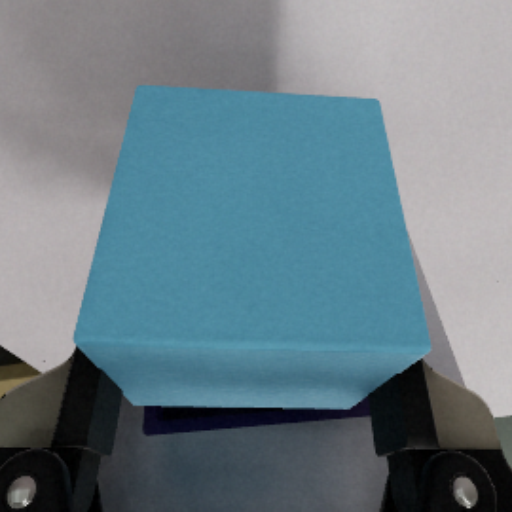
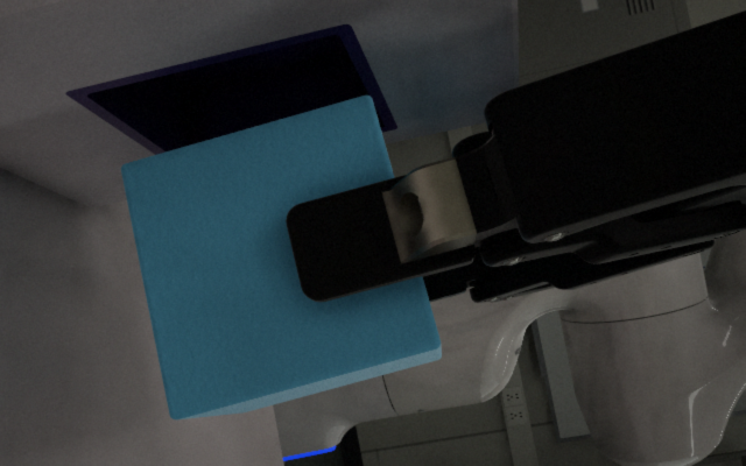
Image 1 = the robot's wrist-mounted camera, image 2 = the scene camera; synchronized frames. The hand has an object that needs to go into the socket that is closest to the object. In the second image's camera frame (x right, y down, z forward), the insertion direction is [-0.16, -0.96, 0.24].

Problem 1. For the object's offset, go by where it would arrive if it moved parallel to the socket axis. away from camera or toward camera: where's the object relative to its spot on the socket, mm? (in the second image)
away from camera, 3.1 mm

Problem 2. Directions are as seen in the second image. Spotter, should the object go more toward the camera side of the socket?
Yes

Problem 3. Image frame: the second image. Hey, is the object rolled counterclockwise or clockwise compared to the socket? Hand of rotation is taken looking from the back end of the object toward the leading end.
clockwise

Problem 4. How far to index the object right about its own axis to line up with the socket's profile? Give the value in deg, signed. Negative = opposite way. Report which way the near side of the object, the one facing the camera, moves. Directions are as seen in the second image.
-5.3

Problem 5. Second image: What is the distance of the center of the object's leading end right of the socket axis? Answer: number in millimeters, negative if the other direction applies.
3.1

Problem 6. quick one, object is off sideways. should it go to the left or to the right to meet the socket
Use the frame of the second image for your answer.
to the left
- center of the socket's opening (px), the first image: (253, 311)
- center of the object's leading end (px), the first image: (246, 299)
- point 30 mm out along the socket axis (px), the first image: (262, 266)
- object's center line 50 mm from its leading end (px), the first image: (255, 217)
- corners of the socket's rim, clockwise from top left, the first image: (166, 236), (324, 232), (362, 403), (155, 421)
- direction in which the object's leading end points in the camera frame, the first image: [-0.08, 0.59, 0.80]
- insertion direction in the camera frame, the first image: [-0.11, 0.67, 0.74]
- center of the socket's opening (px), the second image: (253, 113)
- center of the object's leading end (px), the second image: (271, 165)
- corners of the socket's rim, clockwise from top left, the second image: (84, 94), (338, 33), (385, 127), (192, 170)
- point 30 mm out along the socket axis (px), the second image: (266, 219)
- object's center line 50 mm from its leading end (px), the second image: (316, 346)
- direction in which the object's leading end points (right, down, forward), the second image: [-0.26, -0.94, 0.22]
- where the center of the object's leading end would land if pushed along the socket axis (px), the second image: (265, 116)
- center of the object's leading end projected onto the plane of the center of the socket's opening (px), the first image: (243, 318)
